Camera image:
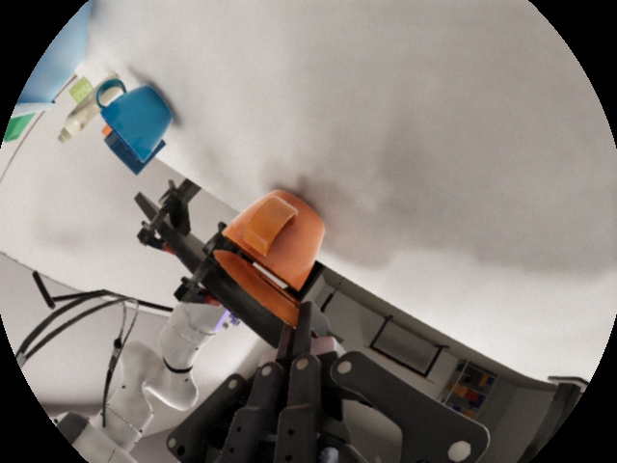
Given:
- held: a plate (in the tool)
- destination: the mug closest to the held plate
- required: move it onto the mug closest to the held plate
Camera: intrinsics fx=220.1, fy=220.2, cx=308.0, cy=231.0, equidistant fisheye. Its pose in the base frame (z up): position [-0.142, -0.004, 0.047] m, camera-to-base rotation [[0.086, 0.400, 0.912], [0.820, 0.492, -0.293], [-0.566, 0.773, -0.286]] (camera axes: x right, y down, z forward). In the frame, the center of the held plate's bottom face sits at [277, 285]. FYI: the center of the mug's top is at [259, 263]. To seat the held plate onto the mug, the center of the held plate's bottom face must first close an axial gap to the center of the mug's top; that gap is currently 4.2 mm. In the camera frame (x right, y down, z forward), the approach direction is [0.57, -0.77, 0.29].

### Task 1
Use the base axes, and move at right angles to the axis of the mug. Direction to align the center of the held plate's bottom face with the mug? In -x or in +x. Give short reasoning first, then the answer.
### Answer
Move right ≈ -18.1 mm, along [0.33, 0.94, 0.00]
Move away from the camera ≈ -20.0 mm, along [0.94, -0.33, 0.00]
x: -18.1 × 0.33 + -20.0 × 0.94 = -24.8 mm
Answer: -x
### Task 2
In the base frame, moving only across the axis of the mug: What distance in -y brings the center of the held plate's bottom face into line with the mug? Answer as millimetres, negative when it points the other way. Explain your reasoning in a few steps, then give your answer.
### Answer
Move right ≈ -18.1 mm, along [0.33, 0.94, 0.00]
Move away from the camera ≈ -20.0 mm, along [0.94, -0.33, 0.00]
y: -18.1 × 0.94 + -20.0 × -0.33 = -10.4 mm
Answer: 10.4
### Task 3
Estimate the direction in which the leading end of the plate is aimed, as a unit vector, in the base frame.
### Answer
[-0.04, 0.07, -1.00]
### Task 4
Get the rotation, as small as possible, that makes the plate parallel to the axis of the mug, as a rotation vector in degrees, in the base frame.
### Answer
[-4, -2, 0]
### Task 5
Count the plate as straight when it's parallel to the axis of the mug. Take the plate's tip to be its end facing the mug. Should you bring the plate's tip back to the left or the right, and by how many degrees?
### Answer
The left, 3°
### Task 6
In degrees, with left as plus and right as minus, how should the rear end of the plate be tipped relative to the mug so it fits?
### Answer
-3°
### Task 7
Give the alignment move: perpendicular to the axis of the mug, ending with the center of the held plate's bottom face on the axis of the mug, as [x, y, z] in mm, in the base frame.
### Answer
[-24.9, -10.5, 0.0]
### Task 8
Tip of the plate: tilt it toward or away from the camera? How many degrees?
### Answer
Away, 3°
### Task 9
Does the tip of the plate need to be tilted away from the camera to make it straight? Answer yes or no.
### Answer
yes
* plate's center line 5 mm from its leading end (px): [272, 291]
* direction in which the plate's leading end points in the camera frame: [0.61, -0.75, 0.23]
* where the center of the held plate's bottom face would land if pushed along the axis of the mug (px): [280, 281]
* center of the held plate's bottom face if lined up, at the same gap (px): [254, 269]
